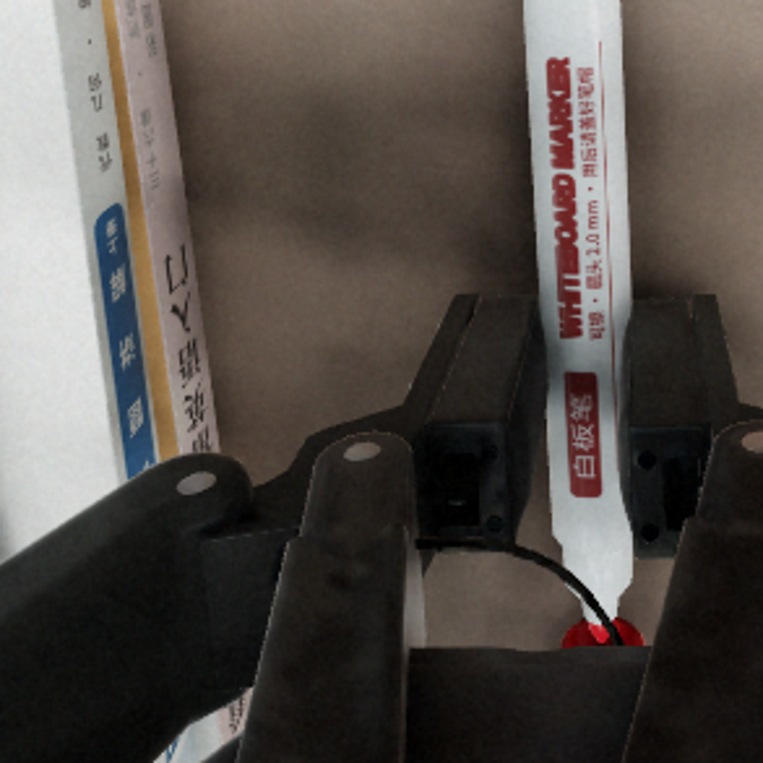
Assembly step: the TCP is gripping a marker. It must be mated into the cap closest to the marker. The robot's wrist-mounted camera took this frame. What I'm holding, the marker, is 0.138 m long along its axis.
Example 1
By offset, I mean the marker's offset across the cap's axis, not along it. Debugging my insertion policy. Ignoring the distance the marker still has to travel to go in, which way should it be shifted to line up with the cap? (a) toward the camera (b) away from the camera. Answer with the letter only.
b

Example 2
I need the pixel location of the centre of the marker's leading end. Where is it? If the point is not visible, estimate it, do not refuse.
(601, 639)

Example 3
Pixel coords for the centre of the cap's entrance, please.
(602, 644)

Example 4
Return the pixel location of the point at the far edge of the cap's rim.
(600, 619)

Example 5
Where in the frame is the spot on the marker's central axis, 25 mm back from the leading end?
(596, 523)

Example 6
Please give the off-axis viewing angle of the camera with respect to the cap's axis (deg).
50

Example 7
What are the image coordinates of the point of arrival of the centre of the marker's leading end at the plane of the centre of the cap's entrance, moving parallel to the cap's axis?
(602, 651)

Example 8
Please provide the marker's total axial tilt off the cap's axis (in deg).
1
